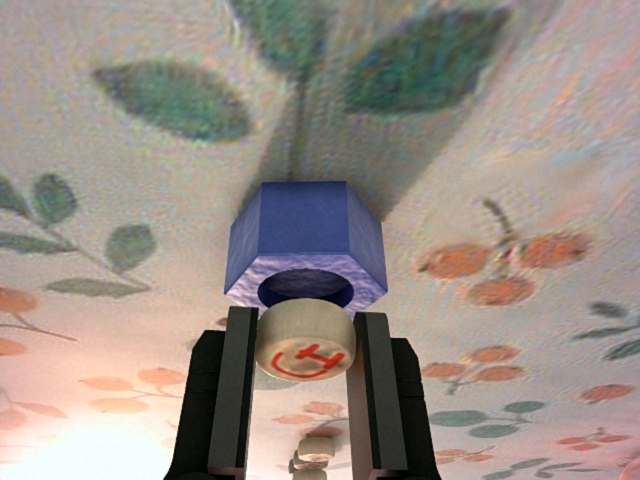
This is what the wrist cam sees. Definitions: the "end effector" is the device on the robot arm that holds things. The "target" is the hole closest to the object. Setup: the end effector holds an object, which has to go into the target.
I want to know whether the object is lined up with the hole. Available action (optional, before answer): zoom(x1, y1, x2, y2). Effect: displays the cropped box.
zoom(230, 210, 410, 390)
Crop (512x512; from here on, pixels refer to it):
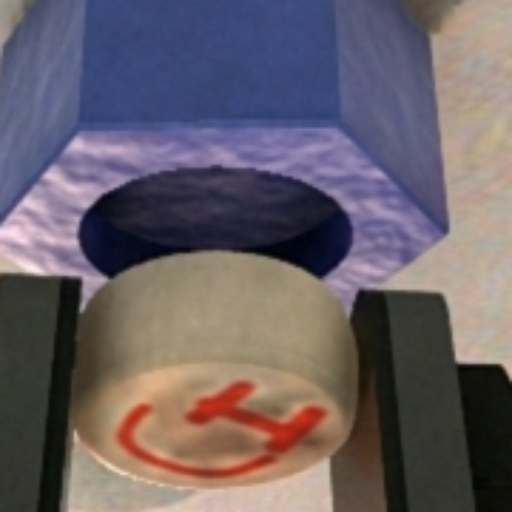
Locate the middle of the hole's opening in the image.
[215, 239]
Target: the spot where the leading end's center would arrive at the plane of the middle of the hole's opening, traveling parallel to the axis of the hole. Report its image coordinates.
[214, 215]
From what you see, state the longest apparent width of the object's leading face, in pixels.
272 px
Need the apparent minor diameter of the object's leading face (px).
149 px
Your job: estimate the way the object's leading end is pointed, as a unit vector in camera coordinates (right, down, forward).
[-0.03, -0.75, 0.67]
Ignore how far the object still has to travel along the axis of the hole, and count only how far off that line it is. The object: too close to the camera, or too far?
Too close
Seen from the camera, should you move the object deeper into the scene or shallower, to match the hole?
Deeper
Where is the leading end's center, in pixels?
[213, 324]
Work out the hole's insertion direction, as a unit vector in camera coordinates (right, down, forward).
[-0.01, -0.81, 0.58]
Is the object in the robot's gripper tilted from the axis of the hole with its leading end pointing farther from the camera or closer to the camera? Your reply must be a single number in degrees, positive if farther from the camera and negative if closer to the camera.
6
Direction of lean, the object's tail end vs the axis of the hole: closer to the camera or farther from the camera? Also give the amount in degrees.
Closer, 6 degrees
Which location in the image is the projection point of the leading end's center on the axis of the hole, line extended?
[215, 346]
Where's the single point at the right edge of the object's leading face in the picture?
[349, 322]
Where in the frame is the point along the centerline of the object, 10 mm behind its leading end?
[214, 428]
